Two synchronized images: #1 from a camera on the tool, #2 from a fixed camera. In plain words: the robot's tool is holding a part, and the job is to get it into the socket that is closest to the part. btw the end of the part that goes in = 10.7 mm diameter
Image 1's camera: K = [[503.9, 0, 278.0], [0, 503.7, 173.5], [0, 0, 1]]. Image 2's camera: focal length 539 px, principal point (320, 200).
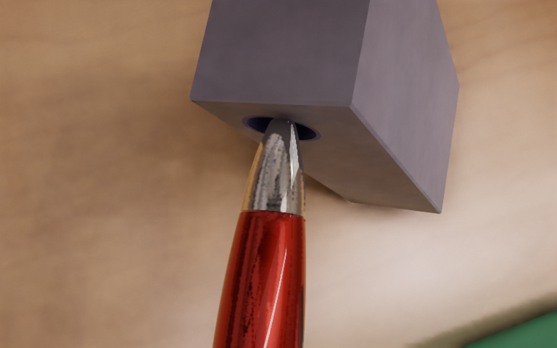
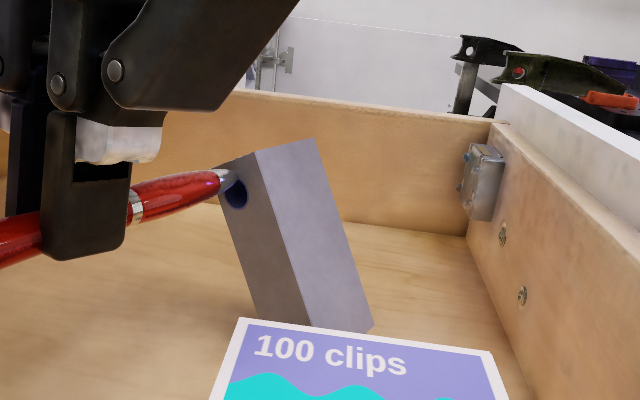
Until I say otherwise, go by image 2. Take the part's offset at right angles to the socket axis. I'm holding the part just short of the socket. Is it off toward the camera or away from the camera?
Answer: It's off toward the camera.

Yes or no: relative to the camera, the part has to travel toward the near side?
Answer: No

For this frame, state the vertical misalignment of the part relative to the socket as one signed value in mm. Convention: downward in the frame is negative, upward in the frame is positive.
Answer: +6.5 mm

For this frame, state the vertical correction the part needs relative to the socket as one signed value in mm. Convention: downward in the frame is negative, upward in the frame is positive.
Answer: -6.5 mm

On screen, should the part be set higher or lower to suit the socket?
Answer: lower

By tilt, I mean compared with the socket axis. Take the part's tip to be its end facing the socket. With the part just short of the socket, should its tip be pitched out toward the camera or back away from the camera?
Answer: Out toward the camera

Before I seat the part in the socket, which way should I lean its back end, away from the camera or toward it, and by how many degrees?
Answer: Away from the camera, by 5.8 degrees.

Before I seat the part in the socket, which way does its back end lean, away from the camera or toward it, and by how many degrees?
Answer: Toward the camera, by 5.8 degrees.
